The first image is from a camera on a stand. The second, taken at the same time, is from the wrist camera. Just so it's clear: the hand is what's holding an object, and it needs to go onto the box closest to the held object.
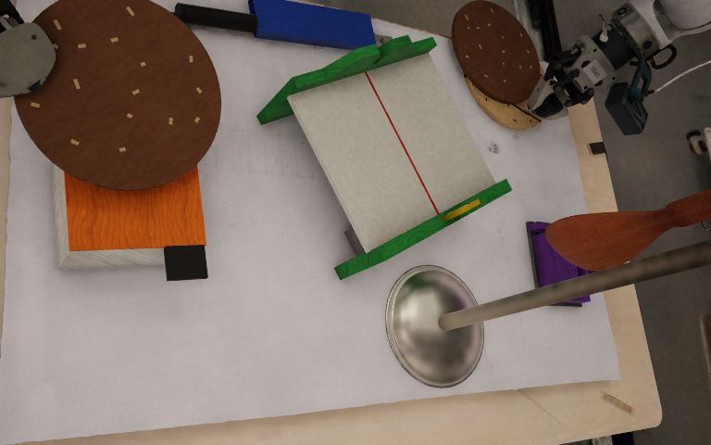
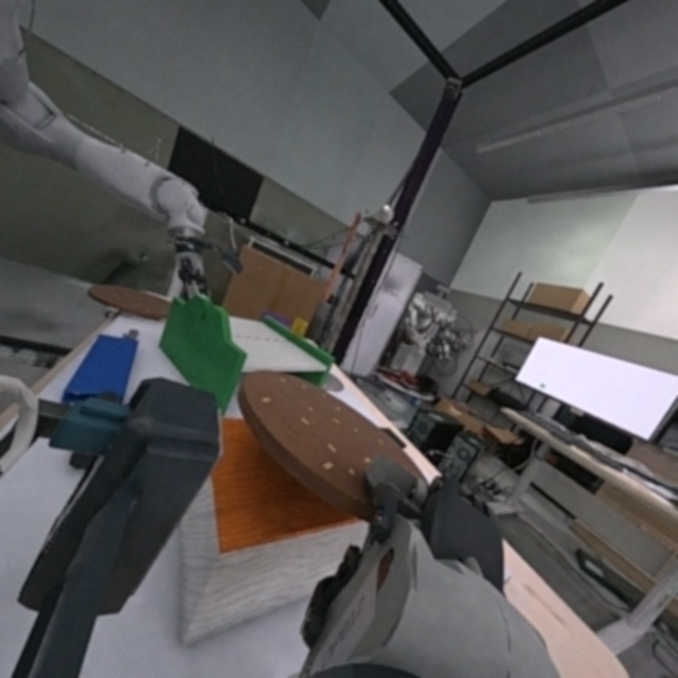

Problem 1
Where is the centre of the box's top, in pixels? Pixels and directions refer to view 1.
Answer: [131, 135]
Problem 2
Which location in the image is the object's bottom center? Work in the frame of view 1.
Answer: [123, 92]
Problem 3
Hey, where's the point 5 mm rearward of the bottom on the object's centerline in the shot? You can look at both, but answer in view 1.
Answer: [125, 91]
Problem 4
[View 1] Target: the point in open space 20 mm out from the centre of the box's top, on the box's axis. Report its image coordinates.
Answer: [136, 126]
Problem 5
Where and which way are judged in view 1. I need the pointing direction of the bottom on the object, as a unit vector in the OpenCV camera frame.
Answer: [-0.56, 0.09, 0.83]
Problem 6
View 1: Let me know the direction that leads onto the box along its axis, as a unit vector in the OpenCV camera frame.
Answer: [-0.51, 0.28, 0.81]
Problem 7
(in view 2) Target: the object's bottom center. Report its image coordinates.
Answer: [334, 435]
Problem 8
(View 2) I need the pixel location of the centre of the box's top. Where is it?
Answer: [331, 460]
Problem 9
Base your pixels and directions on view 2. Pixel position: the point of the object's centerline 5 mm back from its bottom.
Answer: [337, 430]
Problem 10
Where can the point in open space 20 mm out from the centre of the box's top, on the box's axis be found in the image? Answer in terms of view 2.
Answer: [339, 442]
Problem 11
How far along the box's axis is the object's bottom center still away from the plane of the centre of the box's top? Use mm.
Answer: 37 mm
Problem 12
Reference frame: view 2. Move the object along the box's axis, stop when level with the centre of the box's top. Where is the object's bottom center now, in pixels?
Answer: [317, 472]
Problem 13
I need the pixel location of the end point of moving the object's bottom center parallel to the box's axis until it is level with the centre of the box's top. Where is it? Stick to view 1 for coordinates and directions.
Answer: [114, 111]
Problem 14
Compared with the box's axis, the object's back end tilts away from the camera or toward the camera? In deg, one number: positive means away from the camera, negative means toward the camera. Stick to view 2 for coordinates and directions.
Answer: 9
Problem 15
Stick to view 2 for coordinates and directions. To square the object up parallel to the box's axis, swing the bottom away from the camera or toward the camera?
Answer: away
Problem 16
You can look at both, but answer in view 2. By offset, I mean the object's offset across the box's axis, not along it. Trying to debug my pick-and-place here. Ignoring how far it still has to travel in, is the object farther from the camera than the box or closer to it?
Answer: Closer
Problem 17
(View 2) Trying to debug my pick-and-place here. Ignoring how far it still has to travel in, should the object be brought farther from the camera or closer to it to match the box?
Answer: Farther
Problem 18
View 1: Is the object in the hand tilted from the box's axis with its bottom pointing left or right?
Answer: left
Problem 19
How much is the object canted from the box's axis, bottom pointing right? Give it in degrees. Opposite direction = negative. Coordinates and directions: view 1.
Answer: -7
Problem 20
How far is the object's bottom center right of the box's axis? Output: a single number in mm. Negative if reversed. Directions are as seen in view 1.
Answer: -22
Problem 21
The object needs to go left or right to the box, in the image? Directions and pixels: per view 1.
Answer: Right
